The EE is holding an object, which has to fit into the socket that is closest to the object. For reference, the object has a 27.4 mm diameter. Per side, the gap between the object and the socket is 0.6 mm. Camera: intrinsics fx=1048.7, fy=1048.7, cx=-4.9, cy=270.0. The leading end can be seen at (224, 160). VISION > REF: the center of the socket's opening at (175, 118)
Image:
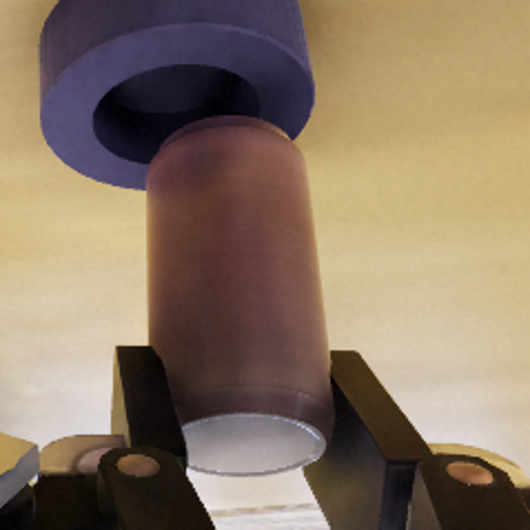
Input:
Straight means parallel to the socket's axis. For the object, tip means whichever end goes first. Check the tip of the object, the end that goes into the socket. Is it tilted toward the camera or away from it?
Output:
Away from it
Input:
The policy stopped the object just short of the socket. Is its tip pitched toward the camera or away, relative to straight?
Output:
Its tip is pitched away from the camera.
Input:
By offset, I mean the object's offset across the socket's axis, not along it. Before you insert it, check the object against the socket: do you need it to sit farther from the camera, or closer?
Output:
Closer
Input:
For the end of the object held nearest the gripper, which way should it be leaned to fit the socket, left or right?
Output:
right
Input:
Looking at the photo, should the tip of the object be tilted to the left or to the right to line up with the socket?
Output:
To the left.
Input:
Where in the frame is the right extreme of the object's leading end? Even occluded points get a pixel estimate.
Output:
(297, 153)
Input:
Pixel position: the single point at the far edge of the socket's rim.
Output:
(182, 164)
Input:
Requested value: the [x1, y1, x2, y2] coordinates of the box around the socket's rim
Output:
[92, 64, 261, 165]
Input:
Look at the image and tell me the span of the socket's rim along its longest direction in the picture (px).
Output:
170
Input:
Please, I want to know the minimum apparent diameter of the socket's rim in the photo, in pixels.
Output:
100
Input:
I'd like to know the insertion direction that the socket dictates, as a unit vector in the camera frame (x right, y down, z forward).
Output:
[0.00, -0.88, 0.48]
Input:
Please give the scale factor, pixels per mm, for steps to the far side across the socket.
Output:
3.5
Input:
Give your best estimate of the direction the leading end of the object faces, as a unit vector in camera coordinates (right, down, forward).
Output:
[0.07, -0.84, 0.54]
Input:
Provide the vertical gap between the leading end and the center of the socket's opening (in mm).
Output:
4.2
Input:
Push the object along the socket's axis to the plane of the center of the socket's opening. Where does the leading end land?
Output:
(222, 140)
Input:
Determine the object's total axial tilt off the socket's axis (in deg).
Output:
6
